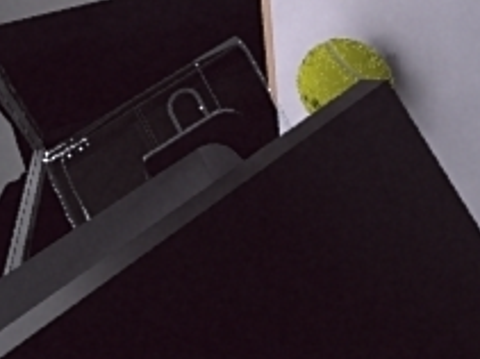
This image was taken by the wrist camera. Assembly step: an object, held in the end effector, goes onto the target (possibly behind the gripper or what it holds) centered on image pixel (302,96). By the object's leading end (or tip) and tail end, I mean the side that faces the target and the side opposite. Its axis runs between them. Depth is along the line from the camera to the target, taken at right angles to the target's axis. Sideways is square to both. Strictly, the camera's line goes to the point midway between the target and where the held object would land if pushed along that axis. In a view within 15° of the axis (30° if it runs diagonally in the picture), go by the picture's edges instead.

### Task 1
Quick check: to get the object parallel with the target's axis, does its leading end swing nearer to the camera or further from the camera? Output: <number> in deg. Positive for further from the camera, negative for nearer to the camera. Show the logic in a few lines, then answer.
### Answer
If it were straight, the object would be seen about 84° from end-on
It's seen about 84° from end-on
Its tail end leans 84 - 84 = 0°
So: 0

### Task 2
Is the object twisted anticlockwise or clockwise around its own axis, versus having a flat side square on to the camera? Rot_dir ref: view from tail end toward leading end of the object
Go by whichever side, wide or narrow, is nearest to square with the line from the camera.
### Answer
clockwise

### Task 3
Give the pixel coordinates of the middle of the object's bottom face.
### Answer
(240, 115)

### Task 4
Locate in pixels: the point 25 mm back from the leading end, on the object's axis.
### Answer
(208, 136)

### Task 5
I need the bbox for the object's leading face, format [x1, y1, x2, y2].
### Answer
[194, 32, 392, 301]

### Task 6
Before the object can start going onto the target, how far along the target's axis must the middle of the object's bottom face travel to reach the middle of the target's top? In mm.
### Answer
47.4 mm

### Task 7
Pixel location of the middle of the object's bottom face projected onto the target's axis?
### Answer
(239, 116)

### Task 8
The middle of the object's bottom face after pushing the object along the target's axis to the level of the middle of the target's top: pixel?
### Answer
(303, 95)
